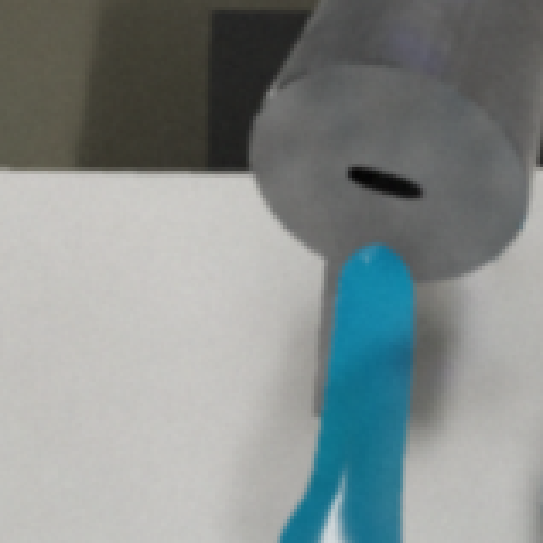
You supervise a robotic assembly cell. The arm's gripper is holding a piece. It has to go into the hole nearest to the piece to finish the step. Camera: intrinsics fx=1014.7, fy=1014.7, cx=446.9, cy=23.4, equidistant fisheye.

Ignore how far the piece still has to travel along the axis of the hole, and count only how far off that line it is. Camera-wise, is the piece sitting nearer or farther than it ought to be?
farther
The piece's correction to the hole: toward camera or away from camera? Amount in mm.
Toward camera, 3.6 mm.
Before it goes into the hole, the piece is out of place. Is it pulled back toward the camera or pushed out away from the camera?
Pushed out
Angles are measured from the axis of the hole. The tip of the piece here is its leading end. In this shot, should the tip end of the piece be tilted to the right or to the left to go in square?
It should be tilted to the right.
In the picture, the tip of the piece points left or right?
left
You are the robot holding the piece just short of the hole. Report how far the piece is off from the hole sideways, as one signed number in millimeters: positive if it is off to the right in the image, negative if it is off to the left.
+2.6 mm
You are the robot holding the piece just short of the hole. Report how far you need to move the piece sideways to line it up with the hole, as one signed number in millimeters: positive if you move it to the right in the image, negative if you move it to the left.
-2.6 mm
